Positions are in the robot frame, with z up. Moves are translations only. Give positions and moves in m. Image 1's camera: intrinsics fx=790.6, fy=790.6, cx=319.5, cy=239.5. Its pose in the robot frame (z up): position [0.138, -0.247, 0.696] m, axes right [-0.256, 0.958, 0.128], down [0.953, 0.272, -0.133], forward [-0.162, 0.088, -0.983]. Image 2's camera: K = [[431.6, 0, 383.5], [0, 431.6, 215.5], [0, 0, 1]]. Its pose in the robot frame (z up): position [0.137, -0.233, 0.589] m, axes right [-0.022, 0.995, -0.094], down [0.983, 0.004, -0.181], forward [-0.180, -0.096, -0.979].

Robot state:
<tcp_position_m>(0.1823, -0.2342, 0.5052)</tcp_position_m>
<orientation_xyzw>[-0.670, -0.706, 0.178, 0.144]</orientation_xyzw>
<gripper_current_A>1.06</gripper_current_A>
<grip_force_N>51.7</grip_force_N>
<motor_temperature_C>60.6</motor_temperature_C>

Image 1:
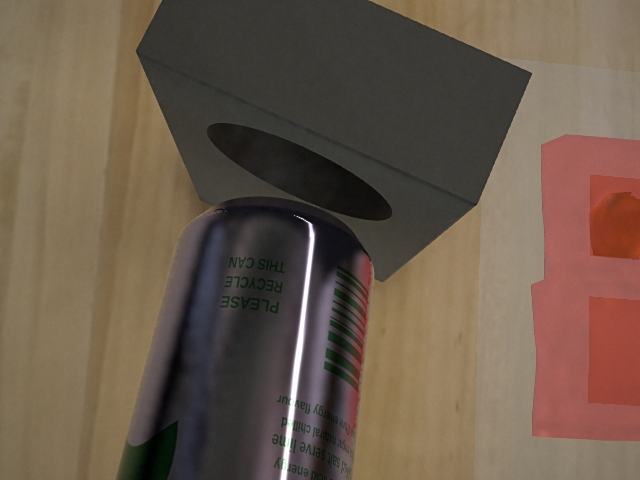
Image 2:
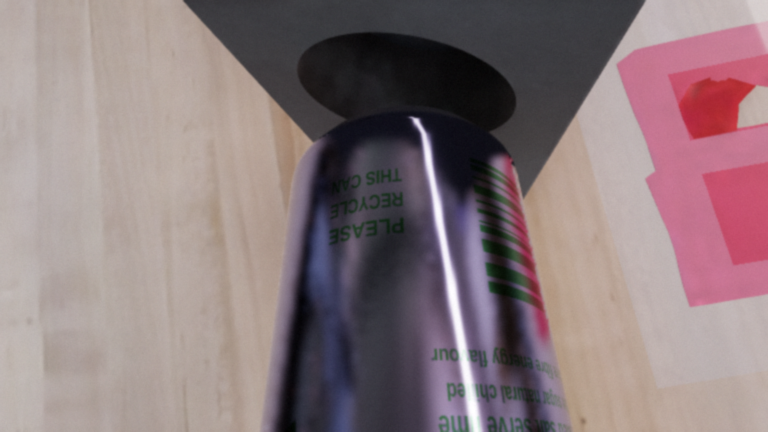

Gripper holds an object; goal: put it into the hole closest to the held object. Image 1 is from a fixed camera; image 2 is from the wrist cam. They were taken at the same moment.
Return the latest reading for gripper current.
1.06 A
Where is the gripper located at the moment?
(0.1823, -0.2342, 0.5052)
